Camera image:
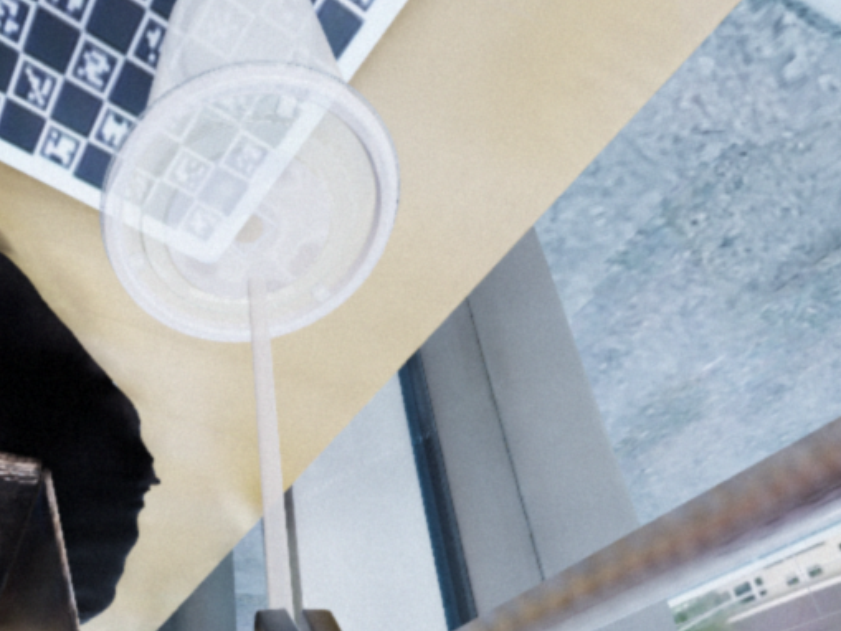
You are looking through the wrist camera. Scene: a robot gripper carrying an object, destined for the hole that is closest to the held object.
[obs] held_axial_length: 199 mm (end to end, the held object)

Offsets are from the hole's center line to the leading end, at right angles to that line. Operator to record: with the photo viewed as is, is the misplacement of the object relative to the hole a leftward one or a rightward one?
Rightward
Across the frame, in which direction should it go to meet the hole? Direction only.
left
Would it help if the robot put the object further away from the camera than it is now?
No
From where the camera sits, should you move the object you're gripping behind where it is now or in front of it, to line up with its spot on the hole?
In front
